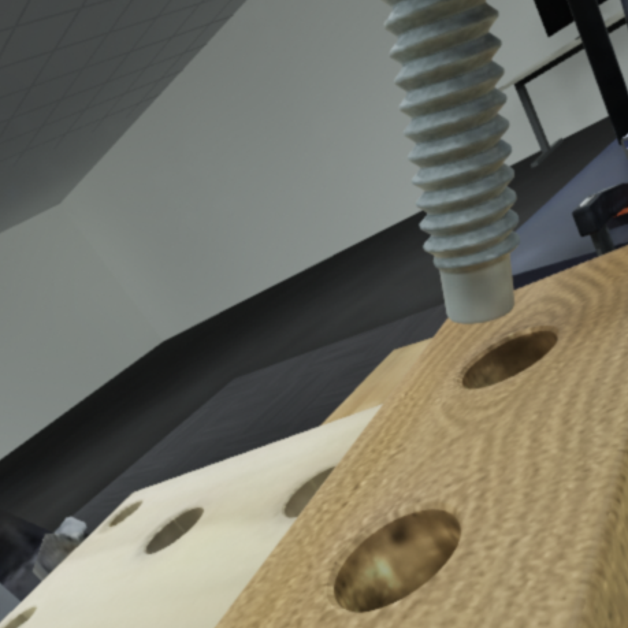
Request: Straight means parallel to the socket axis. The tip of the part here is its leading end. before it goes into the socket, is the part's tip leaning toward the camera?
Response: no
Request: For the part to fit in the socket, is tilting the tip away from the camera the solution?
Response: No
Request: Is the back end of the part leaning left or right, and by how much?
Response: Right, 18°
